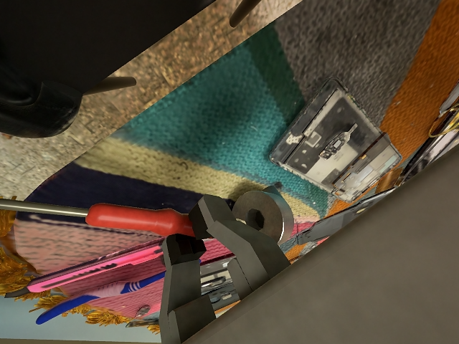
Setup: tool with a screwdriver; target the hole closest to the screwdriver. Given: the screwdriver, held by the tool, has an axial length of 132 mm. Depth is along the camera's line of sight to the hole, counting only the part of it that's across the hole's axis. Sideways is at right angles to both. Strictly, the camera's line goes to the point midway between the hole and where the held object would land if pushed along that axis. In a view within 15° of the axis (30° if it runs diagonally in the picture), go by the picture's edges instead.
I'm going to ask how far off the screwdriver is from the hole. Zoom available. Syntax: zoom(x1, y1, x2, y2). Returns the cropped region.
zoom(190, 170, 290, 270)
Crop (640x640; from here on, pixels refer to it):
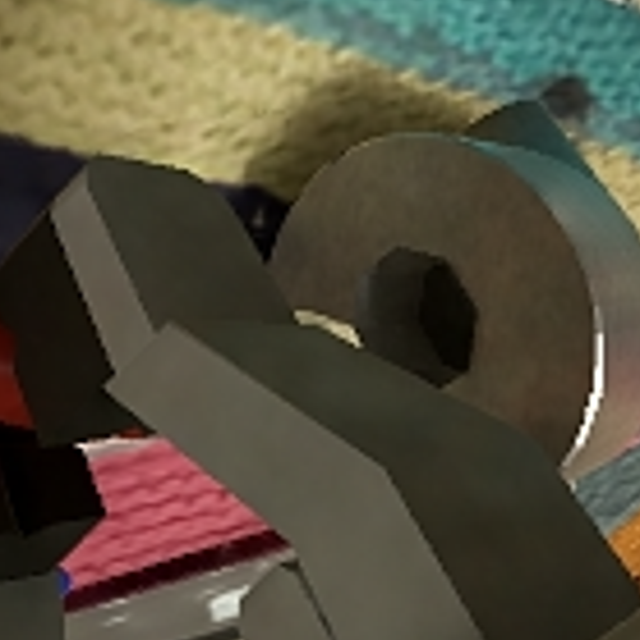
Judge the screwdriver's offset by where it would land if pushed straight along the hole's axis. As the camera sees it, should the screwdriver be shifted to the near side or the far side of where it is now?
the near side
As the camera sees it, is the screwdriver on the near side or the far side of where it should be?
the far side
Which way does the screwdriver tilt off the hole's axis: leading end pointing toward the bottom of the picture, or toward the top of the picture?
Down
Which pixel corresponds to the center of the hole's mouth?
[411, 320]
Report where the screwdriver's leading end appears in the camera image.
[321, 381]
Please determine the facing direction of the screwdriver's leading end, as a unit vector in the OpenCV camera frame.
[0.67, 0.33, 0.67]
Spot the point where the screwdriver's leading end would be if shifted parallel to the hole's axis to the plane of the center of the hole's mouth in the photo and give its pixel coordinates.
[378, 370]
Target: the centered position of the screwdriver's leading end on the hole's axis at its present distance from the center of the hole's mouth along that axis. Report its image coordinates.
[356, 327]
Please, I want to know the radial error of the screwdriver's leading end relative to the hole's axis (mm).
8.4
